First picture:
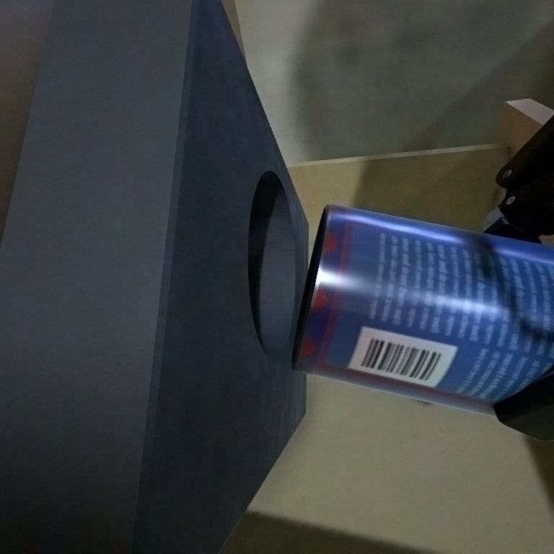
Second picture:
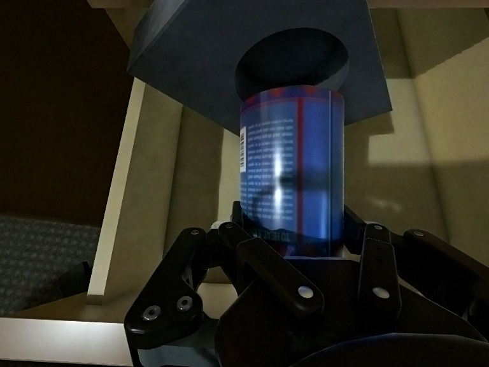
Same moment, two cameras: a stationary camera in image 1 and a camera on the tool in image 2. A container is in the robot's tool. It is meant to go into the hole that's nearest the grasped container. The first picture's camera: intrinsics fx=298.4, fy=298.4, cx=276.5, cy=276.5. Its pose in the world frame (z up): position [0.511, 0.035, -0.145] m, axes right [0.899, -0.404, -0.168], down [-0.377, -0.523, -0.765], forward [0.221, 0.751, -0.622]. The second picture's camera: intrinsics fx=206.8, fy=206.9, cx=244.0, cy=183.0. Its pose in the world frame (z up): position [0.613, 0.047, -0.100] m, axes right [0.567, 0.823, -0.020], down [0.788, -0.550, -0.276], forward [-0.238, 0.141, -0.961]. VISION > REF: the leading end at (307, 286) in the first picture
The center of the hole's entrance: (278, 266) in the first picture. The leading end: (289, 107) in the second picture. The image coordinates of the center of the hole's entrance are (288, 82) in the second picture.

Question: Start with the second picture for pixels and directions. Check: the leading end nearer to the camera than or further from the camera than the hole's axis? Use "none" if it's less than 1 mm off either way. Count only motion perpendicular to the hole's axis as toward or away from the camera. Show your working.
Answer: The second picture: leading end at (289, 107), hole at (288, 82)
The first picture: leading end at (307, 286), hole at (278, 266)
Let g be the gap along the axis, d the offset away from the second picture's camera, and s the offset to the right in the second picture
s ≈ -0.6 mm
In the second picture it looks 17.0 mm out along the axis: 0.75 g + 0.66 d = 17.0
In the first picture it looks 12.7 mm out along the axis: 0.97 g + 0.19 d + 0.15 s = 12.7
Solving: g = 10.5 mm, d = 13.9 mm
Answer: Further
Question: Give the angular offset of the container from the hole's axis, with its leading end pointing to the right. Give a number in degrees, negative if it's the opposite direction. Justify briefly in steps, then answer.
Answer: Leading end at (289, 107)
50 mm back along its center line: (289, 174)
If it were straight, that would be at (293, 170)
The difference has a component of 5.0 px to the left
At about 1.44 px/mm, that's 5.0 / 1.44 = 3.5 mm
Its rear end leans asin(3.5 / 50) = 4° that way, so its leading end points to the right
Answer: 4
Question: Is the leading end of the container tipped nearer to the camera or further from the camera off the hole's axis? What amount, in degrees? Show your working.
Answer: If it were straight, the container would be seen about 55° from end-on
It's seen about 70° from end-on
Its rear end leans 70 - 55 = 15° further from the camera, so its leading end points nearer to the camera
Answer: Nearer, 15°
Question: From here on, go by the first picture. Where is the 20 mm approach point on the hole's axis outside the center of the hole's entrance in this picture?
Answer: (326, 265)
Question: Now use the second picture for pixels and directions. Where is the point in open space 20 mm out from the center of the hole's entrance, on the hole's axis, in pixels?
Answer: (290, 106)
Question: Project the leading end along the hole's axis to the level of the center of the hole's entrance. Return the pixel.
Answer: (288, 95)
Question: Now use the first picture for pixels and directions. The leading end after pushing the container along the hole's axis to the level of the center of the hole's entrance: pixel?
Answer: (284, 286)
